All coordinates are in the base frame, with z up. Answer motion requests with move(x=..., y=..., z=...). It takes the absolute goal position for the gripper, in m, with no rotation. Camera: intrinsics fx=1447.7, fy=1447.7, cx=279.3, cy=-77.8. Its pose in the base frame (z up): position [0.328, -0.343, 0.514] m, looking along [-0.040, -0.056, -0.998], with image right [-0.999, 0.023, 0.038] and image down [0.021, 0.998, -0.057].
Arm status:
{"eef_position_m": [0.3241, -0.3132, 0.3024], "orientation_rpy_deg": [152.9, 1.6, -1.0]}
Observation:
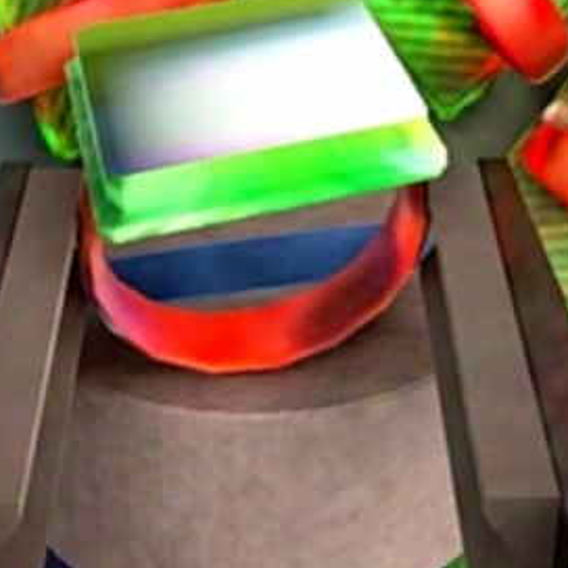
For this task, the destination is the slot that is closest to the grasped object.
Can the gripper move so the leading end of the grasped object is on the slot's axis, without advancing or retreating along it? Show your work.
Now at [0.3241, -0.3132, 0.3024]
Move by [0.0005, -0.0088, -0.0243]
x: 0.3241 + 0.0005 = 0.3246
y: -0.3132 - 0.0088 = -0.3220
z: 0.3024 - 0.0243 = 0.2781
=> move(x=0.3246, y=-0.3220, z=0.2781)
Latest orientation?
[152.9, 1.6, -1.0]
